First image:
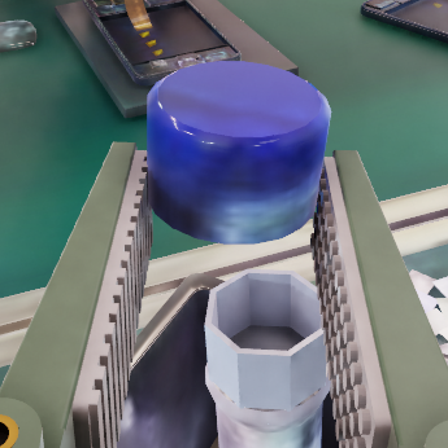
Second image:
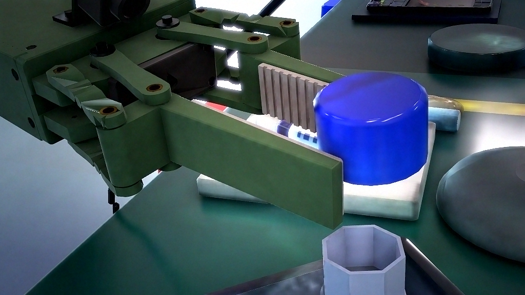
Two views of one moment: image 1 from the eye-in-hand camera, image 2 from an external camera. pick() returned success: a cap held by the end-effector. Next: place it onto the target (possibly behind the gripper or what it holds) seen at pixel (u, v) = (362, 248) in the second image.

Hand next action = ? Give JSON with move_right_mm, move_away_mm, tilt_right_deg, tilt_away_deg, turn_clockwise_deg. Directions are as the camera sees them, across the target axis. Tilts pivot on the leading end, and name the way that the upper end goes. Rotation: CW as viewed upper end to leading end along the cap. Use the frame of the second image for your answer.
{"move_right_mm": -3.5, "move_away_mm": -5.7, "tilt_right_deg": 3, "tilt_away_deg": 5, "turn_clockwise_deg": 0}
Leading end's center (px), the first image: (231, 191)
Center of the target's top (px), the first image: (267, 309)
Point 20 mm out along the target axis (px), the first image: (265, 240)
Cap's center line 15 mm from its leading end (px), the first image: (236, 126)
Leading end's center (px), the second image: (372, 154)
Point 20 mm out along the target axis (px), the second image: (361, 197)
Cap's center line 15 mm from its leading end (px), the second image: (370, 113)
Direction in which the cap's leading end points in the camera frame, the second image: [0.14, 0.84, 0.53]
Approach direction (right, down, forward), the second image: [0.08, 0.89, 0.46]
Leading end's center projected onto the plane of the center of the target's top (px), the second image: (372, 238)
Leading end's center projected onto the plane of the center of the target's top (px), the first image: (237, 311)

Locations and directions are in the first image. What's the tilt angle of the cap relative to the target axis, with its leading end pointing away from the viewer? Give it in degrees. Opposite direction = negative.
-1
